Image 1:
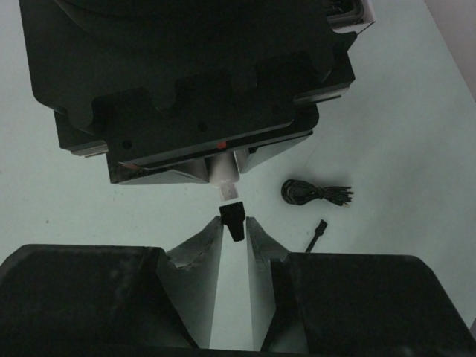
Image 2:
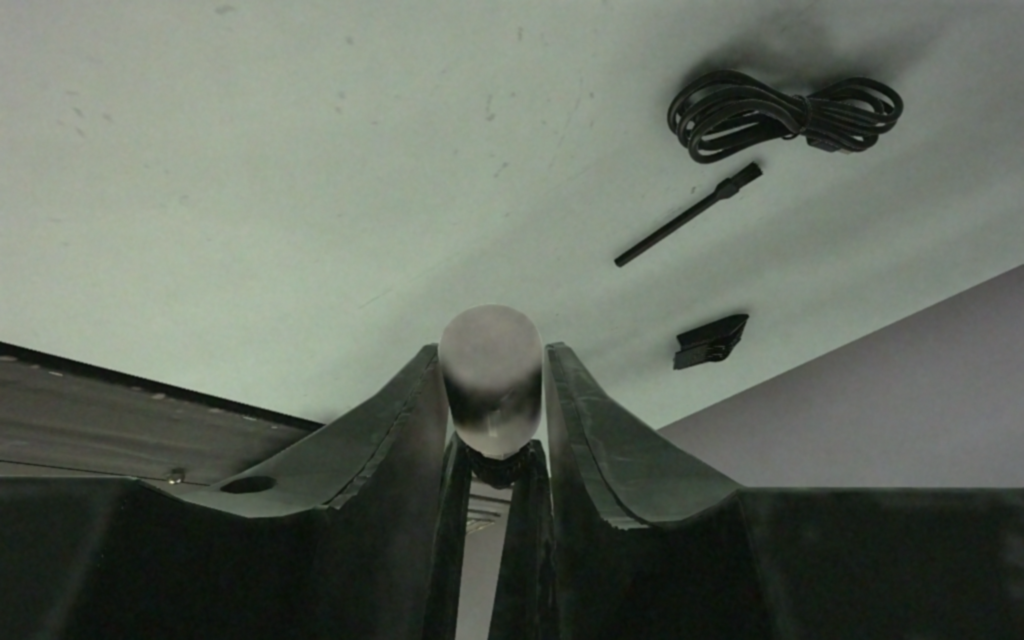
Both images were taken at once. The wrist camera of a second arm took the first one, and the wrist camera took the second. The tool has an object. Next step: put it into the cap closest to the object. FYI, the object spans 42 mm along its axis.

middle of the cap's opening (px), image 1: (230, 203)
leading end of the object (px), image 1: (230, 199)
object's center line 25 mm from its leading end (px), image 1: (220, 162)
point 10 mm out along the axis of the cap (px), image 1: (226, 189)
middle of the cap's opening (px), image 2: (497, 440)
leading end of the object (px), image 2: (499, 437)
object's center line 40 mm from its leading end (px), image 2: (490, 346)
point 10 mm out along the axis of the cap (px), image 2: (496, 421)
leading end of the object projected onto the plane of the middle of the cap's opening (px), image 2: (499, 441)
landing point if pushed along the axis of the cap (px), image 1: (231, 203)
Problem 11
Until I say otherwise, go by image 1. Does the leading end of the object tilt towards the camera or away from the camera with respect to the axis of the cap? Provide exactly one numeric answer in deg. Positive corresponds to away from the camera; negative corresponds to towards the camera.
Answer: 0
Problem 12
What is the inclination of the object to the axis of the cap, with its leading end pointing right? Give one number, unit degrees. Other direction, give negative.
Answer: +1
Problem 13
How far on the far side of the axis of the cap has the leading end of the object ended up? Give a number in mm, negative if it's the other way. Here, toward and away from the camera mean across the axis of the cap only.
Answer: -0.4
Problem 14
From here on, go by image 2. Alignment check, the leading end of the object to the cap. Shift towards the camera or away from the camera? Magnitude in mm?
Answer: away, 0.4 mm
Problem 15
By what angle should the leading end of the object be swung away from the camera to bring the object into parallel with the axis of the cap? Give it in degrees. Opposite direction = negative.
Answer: 0
